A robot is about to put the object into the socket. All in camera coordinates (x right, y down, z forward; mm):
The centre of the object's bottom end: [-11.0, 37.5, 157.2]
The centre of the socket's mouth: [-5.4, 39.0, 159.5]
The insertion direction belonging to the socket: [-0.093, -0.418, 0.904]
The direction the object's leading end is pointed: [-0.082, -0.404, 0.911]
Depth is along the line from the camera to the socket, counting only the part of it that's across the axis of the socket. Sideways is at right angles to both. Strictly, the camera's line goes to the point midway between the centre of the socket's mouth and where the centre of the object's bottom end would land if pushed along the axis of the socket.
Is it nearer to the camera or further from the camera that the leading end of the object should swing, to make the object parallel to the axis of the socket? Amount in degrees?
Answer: nearer, 1°

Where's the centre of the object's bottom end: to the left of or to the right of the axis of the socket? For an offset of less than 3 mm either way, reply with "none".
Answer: left

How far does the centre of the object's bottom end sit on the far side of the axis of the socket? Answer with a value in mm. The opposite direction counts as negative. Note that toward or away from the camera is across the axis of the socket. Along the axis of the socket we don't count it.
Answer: -3

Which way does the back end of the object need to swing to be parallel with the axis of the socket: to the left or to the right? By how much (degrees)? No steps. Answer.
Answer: right, 1°
